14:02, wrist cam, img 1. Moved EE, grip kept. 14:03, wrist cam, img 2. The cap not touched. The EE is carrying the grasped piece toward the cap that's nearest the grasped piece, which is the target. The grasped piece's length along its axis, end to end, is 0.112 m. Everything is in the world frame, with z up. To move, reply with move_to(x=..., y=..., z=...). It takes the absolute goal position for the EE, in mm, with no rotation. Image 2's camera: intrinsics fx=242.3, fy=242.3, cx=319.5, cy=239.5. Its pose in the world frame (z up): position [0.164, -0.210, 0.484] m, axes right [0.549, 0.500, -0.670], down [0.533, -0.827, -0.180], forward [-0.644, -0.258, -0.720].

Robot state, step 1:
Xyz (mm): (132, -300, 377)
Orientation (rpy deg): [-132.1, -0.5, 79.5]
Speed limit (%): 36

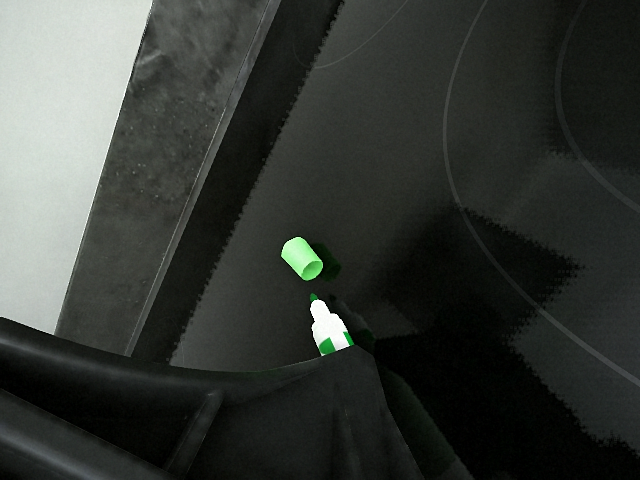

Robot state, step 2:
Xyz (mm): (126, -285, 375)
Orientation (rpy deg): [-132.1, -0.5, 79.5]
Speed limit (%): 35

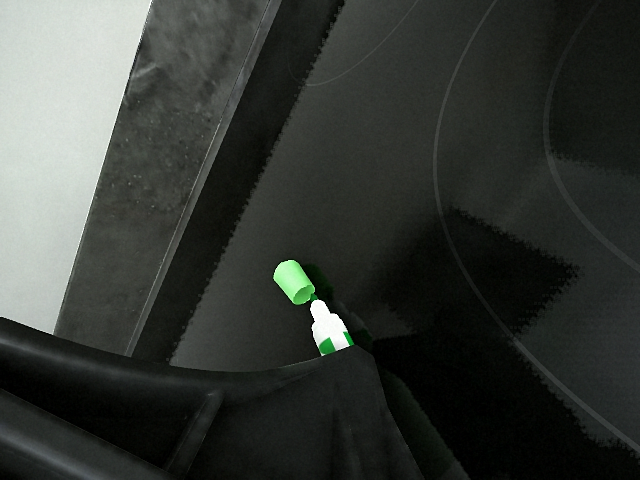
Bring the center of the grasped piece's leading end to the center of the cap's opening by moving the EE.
move_to(x=123, y=-288, z=377)
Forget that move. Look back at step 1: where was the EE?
(132, -300, 377)
